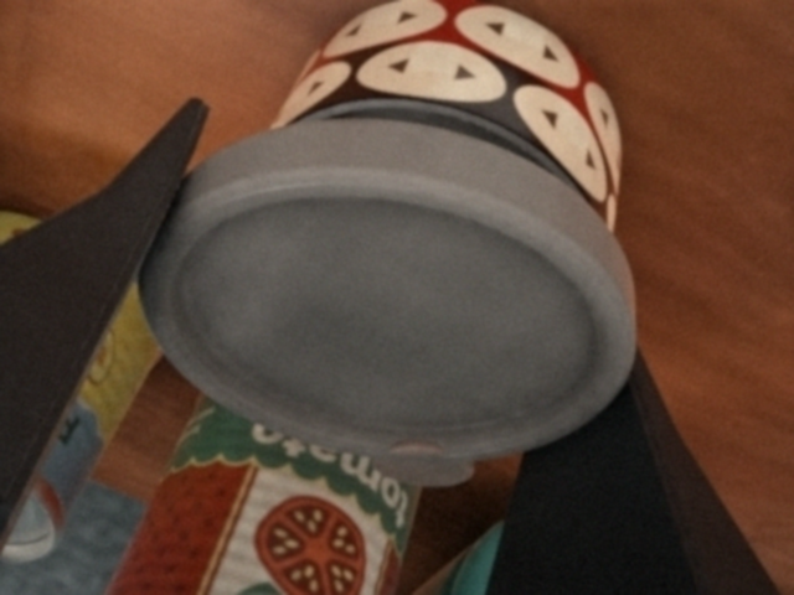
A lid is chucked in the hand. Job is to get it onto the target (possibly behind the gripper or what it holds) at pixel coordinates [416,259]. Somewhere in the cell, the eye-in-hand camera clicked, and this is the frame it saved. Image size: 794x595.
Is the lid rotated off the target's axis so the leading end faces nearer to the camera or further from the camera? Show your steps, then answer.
If it were straight, the lid would be seen about 47° from end-on
It's seen about 54° from end-on
Its back end leans 54 - 47 = 7° further from the camera, so its leading end points nearer to the camera
Answer: Nearer

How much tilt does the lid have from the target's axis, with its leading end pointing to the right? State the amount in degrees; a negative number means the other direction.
-7

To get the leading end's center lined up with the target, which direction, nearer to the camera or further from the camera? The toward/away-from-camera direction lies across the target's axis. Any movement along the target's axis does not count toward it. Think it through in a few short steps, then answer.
Leading end at [390, 295], target at [416, 259]
Gap along the axis ≈ 20.8 mm
Pushed straight on, it lands at [421, 203]
Its miss has a component of 55.0 px nearer to the camera
Scale that way ≈ 4.52 px/mm
Offset = 55.0 / 4.52 = 12.2 mm
Answer: Further

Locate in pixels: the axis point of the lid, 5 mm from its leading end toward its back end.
[385, 324]

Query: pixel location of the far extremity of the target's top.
[379, 370]

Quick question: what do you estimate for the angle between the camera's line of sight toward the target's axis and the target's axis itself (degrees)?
45°

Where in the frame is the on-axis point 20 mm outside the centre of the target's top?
[388, 347]

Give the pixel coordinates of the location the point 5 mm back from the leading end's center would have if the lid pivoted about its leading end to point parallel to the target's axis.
[381, 320]
